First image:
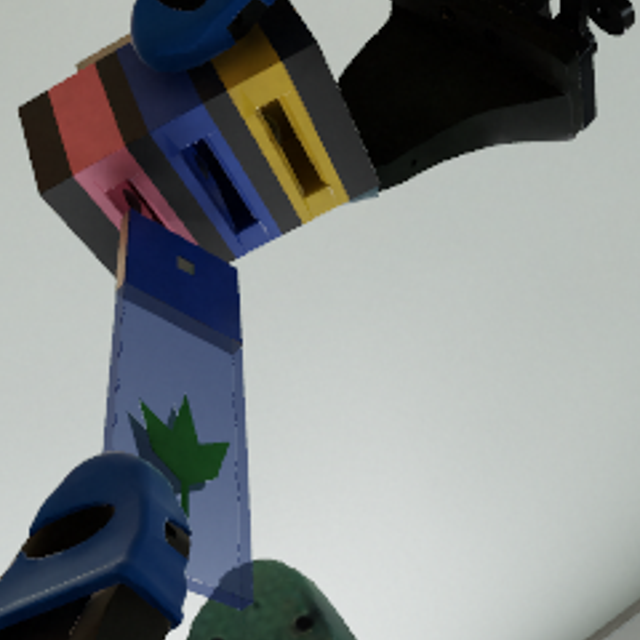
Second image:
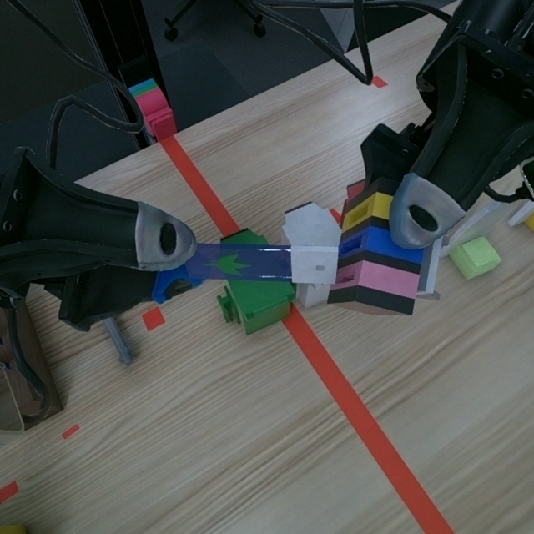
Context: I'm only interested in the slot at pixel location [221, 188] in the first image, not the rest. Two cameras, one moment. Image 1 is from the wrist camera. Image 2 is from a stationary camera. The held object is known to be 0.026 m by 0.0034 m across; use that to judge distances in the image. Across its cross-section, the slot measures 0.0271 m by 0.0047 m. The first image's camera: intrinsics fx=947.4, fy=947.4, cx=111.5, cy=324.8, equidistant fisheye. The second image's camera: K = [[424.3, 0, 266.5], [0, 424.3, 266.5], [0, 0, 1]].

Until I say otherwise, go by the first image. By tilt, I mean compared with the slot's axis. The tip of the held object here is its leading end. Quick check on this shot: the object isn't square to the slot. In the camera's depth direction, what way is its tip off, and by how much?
Away from the camera, 14°
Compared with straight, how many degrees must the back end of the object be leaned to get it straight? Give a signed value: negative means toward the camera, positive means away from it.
+14°
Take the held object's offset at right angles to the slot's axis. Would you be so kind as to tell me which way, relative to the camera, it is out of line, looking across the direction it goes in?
Away from the camera
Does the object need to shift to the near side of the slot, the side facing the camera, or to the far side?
near
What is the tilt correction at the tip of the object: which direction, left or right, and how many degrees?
Left, 12°
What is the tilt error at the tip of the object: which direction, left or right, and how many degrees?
Right, 12°
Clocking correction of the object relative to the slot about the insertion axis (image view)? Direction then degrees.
CW 29 deg
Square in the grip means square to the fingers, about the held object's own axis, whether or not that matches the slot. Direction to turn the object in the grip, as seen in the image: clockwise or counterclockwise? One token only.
clockwise
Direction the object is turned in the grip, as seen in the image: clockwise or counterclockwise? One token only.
counterclockwise
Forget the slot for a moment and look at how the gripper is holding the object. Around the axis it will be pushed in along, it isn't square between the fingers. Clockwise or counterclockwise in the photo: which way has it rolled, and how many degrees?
counterclockwise, 14 degrees
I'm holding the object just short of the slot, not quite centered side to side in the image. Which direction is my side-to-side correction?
Rightward.
